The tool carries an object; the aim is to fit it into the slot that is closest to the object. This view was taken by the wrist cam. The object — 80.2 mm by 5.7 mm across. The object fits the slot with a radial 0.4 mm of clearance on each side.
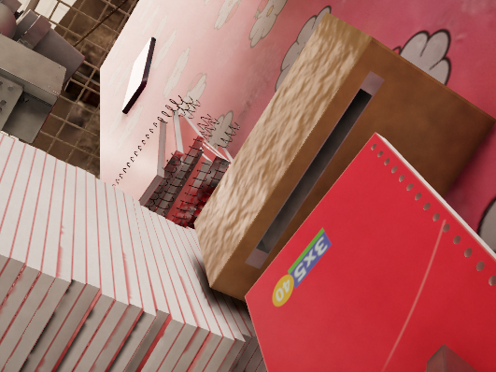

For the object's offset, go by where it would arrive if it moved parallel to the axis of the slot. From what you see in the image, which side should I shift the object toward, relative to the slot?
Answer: The right

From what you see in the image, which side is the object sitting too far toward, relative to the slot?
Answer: The left

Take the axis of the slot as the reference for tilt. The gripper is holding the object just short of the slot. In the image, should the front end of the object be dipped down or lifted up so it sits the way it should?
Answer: down

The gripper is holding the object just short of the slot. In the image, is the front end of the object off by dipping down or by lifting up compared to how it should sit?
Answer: up

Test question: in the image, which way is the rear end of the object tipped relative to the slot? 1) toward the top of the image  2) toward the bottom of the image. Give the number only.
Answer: 2

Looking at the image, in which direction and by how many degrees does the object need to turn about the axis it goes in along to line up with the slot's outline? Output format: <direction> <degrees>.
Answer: counterclockwise 4

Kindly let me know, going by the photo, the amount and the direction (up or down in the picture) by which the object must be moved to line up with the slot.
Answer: Up, 4 mm

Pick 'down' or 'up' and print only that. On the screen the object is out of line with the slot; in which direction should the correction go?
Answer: up

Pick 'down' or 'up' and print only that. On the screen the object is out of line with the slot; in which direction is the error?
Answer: down
